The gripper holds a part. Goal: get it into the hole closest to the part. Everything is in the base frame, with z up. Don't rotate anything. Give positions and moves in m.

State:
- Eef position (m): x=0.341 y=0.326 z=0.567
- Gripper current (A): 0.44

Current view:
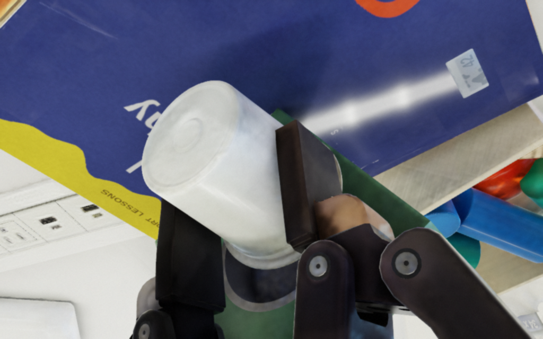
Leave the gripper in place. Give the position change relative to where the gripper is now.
x=0.000 y=0.000 z=0.000
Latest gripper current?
0.44 A
